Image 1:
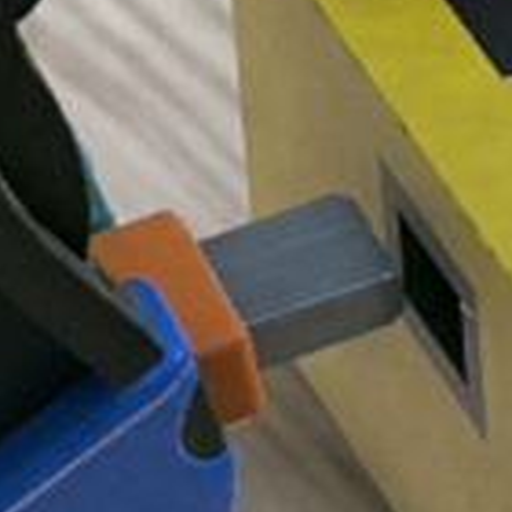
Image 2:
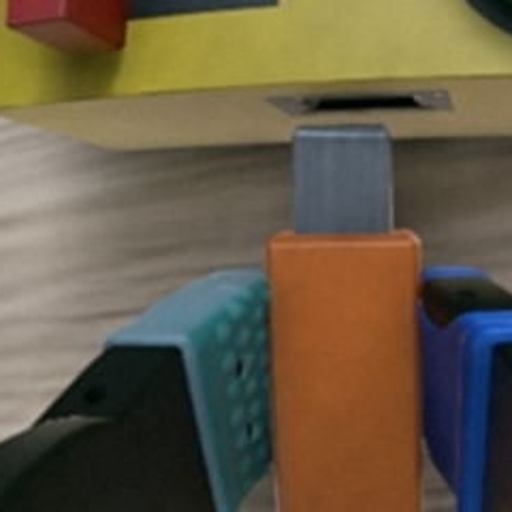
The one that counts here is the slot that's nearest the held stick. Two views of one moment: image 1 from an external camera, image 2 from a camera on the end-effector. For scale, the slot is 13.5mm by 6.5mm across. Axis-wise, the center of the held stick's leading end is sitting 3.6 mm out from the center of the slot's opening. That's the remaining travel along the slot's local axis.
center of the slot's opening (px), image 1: (432, 297)

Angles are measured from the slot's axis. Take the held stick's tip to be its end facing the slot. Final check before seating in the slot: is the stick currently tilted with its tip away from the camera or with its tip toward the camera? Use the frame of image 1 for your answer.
It is tilted with its tip 5° toward the camera.

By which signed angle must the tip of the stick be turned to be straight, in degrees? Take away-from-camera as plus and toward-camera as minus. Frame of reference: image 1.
+5°
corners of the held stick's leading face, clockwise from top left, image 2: (290, 125), (389, 123), (390, 125), (297, 127)

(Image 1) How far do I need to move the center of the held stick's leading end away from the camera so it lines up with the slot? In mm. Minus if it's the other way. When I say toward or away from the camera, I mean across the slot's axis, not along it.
0.6

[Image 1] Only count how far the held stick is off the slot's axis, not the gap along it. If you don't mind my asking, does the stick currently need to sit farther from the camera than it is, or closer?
farther
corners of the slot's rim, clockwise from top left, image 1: (399, 214), (459, 301), (465, 379), (405, 292)
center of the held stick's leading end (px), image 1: (380, 252)

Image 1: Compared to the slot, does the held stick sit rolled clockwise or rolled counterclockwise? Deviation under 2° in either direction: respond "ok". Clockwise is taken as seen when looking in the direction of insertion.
clockwise

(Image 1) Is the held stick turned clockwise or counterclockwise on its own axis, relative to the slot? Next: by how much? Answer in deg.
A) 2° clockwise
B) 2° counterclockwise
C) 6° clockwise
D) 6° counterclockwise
C
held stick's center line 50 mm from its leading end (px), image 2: (351, 490)
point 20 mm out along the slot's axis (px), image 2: (363, 252)
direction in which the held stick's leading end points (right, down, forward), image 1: [0.93, -0.33, 0.16]

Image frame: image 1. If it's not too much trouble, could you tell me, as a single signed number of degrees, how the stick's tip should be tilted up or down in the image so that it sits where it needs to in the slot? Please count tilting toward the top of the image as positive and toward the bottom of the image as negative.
-6°
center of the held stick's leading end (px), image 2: (341, 125)
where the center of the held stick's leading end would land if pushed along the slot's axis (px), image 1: (420, 242)
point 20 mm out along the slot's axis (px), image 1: (203, 353)
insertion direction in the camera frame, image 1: [0.94, -0.23, 0.24]
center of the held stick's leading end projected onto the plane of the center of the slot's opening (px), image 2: (341, 98)
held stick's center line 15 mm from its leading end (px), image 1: (211, 312)
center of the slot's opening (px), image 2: (362, 103)
